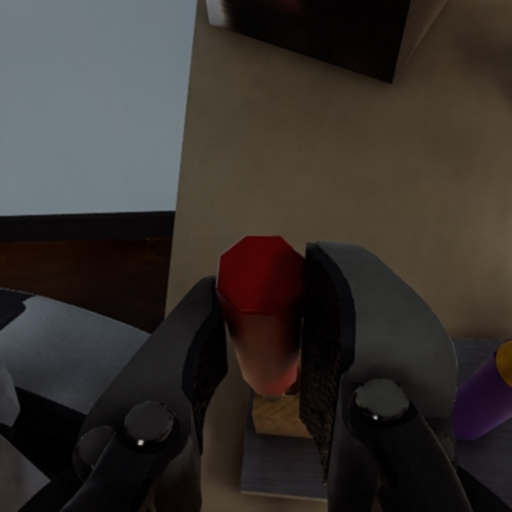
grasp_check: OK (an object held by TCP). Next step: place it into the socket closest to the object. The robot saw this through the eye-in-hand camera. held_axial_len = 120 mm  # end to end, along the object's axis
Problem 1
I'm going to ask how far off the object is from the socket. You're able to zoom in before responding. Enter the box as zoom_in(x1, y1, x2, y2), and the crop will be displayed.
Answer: zoom_in(220, 360, 330, 470)
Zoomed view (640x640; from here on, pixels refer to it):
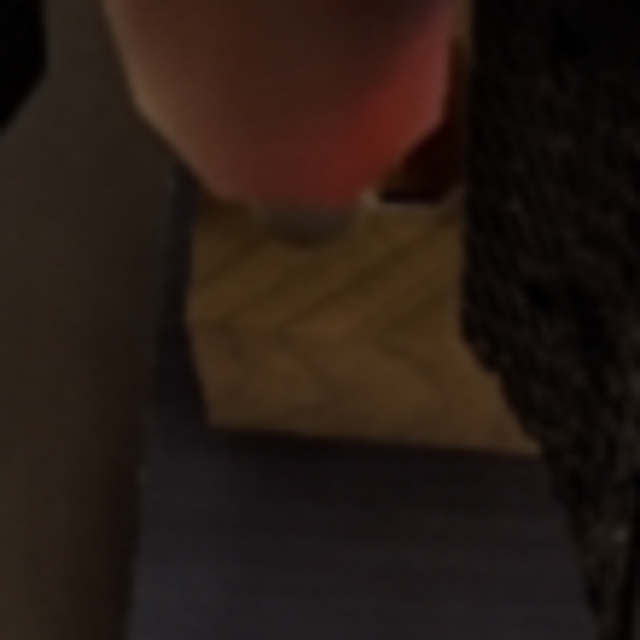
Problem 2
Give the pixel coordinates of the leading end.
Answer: [305, 189]
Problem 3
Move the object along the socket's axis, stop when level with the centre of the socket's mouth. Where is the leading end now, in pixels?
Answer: [305, 191]
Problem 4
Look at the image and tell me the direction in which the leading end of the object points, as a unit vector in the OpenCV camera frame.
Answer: [0.05, 0.45, 0.89]
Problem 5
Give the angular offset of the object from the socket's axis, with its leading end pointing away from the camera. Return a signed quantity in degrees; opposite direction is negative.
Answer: 5
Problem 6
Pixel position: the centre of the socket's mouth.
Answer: [411, 128]
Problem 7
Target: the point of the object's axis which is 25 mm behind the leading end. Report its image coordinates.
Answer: [297, 110]
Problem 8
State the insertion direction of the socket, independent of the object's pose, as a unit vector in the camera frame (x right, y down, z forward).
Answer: [0.05, 0.52, 0.85]
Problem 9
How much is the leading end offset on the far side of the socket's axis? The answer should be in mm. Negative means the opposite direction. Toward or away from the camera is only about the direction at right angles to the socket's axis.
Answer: -4.6
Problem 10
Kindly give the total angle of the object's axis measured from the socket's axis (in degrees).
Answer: 5
